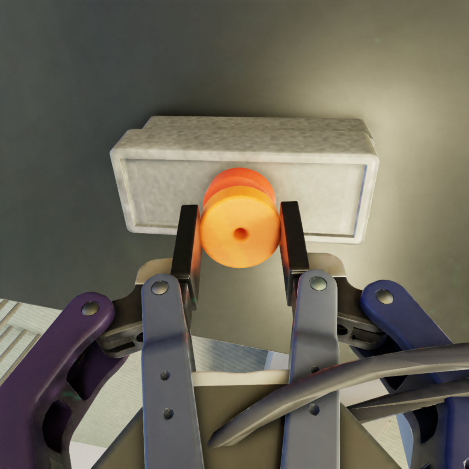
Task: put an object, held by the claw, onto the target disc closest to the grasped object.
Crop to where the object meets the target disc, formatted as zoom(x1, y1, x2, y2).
zoom(140, 130, 300, 290)
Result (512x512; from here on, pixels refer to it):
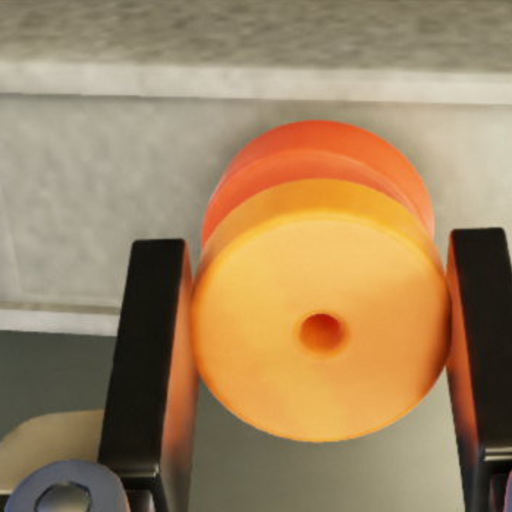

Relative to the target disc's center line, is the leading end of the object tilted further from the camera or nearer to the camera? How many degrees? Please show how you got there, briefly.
Leading end at (319, 293)
10 mm back along its center line: (320, 329)
If it were straight, that would be at (309, 333)
The difference has a component of 6.3 px nearer to the camera
At about 6.5 px/mm, that's 6.3 / 6.5 = 1.0 mm
Its rear end leans asin(1.0 / 10) = 6° that way, so its leading end points further from the camera
Answer: 6 deg further

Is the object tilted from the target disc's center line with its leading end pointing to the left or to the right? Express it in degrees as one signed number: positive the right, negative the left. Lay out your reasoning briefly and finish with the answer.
Leading end at (319, 293)
10 mm back along its center line: (320, 329)
If it were straight, that would be at (309, 333)
The difference has a component of 9.6 px to the right
At about 7.81 px/mm, that's 9.6 / 7.81 = 1.2 mm
Its rear end leans asin(1.2 / 10) = 7° that way, so its leading end points to the left
Answer: -7

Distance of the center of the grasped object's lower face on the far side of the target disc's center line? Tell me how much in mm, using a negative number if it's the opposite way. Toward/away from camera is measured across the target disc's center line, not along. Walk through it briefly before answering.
Leading end at (319, 293), target disc at (313, 258)
Gap along the axis ≈ 12.5 mm
Pushed straight on, it lands at (330, 249)
Its miss has a component of 13.0 px nearer to the camera
Scale that way ≈ 6.0 px/mm
Offset = 13.0 / 6.0 = 2.2 mm
Answer: -2.2
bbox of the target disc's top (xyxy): [198, 150, 428, 353]
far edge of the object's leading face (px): (293, 397)
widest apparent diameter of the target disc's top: 231 px
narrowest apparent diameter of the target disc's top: 200 px
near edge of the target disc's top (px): (339, 153)
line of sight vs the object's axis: 27 deg
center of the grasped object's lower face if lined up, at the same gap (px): (301, 302)
